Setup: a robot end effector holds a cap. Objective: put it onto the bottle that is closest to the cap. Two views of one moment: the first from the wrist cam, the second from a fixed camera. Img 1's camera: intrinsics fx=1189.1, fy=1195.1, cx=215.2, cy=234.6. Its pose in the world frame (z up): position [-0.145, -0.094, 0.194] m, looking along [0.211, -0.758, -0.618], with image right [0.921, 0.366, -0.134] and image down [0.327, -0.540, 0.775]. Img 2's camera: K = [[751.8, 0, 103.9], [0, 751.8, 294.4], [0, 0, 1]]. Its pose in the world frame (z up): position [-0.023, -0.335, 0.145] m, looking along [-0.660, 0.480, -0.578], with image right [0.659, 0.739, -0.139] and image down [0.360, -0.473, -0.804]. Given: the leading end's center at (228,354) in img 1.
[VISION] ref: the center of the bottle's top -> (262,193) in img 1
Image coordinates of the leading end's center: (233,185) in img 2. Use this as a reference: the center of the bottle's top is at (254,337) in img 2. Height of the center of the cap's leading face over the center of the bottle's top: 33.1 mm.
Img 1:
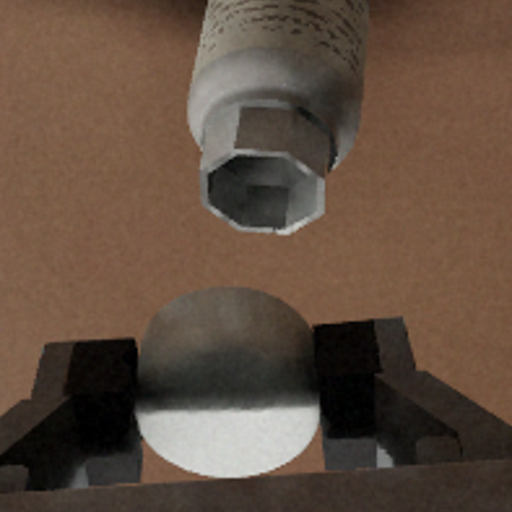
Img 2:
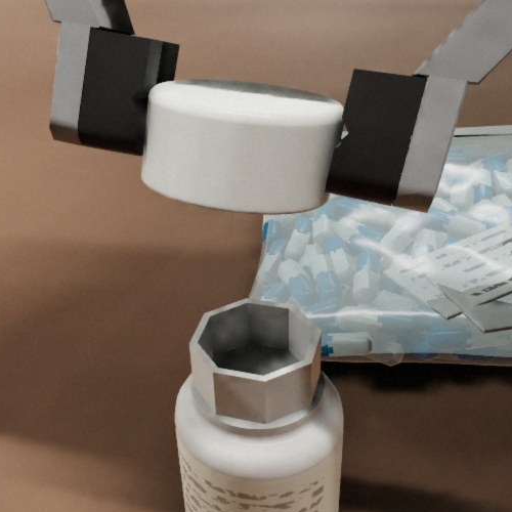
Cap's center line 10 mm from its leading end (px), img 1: (227,396)
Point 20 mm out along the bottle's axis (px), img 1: (249,281)
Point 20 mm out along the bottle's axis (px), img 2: (252,246)
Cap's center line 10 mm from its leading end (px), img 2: (242,122)
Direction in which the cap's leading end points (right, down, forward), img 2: [-0.07, 0.91, 0.41]
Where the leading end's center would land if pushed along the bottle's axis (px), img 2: (240,345)
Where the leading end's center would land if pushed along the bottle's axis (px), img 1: (251,203)
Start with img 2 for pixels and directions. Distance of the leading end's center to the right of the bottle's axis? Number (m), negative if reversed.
-0.0027
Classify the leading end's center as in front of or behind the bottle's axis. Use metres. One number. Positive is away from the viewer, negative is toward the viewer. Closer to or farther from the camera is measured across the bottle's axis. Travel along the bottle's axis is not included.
-0.0022
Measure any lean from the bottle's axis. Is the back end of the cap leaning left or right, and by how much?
Right, 10°
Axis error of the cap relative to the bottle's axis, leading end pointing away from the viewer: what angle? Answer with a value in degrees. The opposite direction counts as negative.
-13
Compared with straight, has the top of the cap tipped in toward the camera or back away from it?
It has tipped 13 degrees back away from the camera.
